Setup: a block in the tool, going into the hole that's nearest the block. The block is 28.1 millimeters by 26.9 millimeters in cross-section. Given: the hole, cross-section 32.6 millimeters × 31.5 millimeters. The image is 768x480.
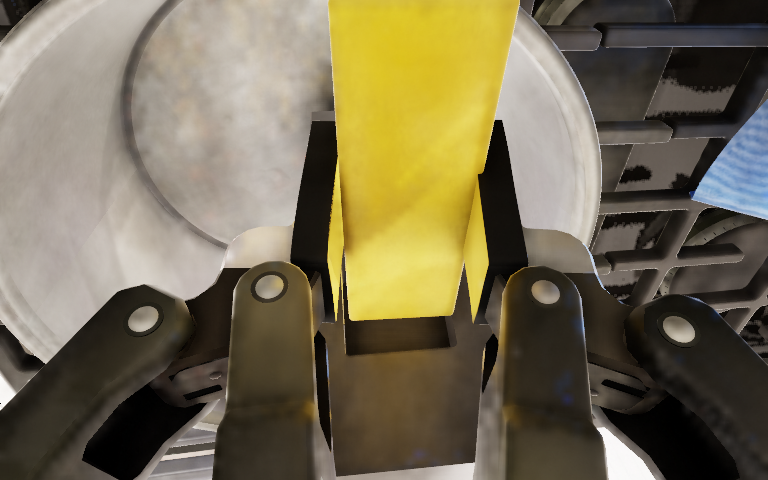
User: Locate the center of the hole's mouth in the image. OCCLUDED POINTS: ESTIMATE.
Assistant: [396, 303]

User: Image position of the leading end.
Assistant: [397, 279]

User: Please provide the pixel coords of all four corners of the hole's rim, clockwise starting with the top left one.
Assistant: [340, 264], [440, 257], [458, 346], [345, 356]

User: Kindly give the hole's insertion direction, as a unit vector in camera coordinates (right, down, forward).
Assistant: [-0.02, 0.60, 0.80]

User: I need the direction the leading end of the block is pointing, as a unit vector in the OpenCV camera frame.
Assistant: [-0.02, 0.67, 0.74]

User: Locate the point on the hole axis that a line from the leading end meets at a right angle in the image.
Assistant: [397, 281]

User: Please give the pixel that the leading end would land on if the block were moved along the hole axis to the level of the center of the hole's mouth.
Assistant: [395, 301]

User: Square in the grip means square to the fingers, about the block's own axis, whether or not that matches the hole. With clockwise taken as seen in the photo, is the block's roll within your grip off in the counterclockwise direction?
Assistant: Yes

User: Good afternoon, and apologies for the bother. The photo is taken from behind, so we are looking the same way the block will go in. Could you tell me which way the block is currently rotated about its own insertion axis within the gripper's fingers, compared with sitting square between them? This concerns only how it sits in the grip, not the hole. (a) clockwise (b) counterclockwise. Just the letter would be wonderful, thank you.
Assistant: b

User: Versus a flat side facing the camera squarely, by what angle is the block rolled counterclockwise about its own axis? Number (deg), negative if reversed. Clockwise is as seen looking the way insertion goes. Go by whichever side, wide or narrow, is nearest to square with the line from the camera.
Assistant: 8

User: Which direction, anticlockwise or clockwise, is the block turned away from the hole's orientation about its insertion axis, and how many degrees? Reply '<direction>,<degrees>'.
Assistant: clockwise,2

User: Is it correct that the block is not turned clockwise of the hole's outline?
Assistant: No

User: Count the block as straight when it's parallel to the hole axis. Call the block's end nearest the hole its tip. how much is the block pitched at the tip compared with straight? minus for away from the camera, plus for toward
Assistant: +5°

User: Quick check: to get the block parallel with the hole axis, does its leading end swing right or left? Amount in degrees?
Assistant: Left, 1 degree

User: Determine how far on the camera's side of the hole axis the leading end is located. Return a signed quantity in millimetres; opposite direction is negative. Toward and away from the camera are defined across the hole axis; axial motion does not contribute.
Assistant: -0.5
